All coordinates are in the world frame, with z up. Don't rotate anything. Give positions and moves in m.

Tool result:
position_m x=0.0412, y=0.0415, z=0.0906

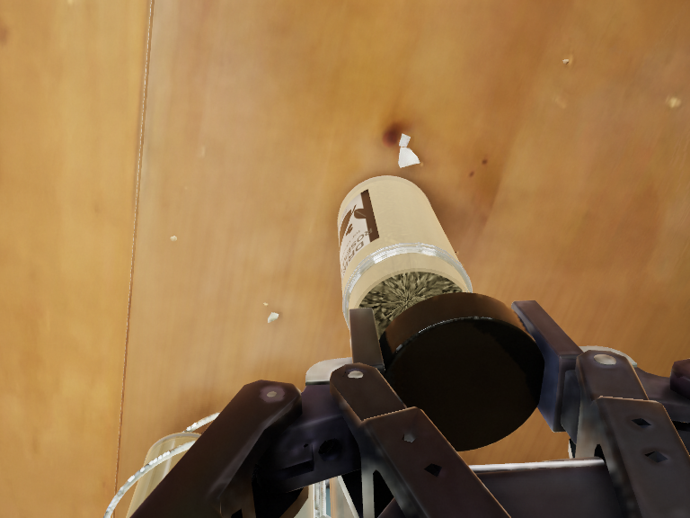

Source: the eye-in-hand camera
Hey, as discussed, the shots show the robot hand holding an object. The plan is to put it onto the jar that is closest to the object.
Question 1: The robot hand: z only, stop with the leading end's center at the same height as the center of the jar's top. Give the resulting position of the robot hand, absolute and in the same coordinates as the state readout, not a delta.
x=0.0412, y=0.0415, z=0.0724
